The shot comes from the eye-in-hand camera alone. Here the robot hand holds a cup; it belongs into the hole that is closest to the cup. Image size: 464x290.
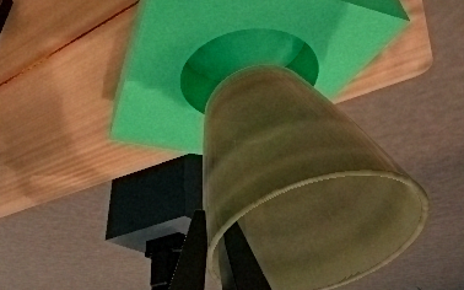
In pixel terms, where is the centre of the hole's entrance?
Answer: x=248, y=81
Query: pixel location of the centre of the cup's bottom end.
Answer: x=254, y=106
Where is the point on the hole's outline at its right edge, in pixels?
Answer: x=318, y=71
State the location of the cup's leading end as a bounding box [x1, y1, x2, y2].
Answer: [204, 63, 304, 143]
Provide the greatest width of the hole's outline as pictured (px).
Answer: 139
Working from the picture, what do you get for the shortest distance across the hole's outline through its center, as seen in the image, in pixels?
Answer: 91
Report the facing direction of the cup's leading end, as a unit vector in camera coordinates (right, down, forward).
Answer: [-0.13, -0.65, 0.75]
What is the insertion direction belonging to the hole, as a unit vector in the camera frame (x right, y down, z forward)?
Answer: [0.00, -0.82, 0.58]
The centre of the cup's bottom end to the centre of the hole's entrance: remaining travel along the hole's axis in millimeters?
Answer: 8 mm
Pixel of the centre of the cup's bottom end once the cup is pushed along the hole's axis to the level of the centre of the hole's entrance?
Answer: x=253, y=94
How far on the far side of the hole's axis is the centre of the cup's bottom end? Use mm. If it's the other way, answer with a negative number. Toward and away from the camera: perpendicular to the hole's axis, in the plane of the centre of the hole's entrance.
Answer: +11
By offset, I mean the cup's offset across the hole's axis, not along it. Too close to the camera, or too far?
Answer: Too far.
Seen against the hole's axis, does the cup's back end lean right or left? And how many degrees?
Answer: 10.1° right
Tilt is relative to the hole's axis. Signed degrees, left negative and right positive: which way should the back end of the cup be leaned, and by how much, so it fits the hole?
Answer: -10.1°
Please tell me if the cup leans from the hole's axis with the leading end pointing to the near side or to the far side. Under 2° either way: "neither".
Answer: far side
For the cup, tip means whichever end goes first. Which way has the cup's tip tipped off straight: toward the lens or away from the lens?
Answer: Away from the lens, by 11.9°.
